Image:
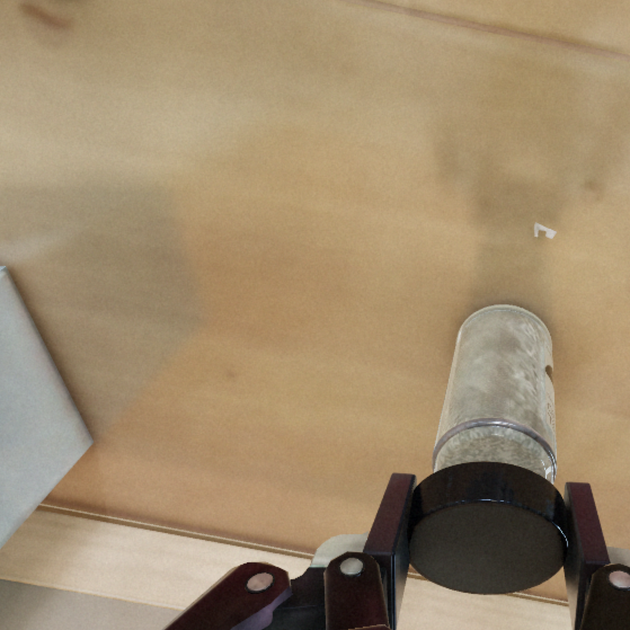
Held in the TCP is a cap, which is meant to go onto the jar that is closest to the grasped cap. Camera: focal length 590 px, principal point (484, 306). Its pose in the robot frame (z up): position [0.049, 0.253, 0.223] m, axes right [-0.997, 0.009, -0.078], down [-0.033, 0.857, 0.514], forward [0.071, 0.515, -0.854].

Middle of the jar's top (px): (491, 494)
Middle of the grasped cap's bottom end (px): (486, 512)
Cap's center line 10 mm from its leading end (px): (485, 544)
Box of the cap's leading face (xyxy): [408, 460, 565, 556]
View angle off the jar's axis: 49 deg
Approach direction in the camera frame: [0.08, -0.51, 0.85]
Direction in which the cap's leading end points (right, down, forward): [0.03, -0.59, 0.81]
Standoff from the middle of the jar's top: 0.020 m
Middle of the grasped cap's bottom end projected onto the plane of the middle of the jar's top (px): (491, 459)
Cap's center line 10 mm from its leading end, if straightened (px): (483, 542)

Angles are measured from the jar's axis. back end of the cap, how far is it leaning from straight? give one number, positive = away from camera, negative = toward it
+5°

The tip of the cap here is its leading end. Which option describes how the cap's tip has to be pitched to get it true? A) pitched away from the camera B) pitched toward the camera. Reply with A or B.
A

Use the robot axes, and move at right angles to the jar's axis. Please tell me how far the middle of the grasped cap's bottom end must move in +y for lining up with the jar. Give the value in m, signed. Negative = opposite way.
0.016

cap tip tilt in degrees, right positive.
-3

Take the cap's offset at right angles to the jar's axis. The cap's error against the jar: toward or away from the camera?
Toward

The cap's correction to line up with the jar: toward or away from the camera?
Away

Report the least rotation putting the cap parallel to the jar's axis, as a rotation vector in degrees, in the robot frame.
[5, 3, 0]

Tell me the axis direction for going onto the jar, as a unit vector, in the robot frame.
[0.00, 0.00, -1.00]

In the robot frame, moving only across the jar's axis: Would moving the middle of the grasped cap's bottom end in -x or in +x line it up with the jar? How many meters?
0.000 m
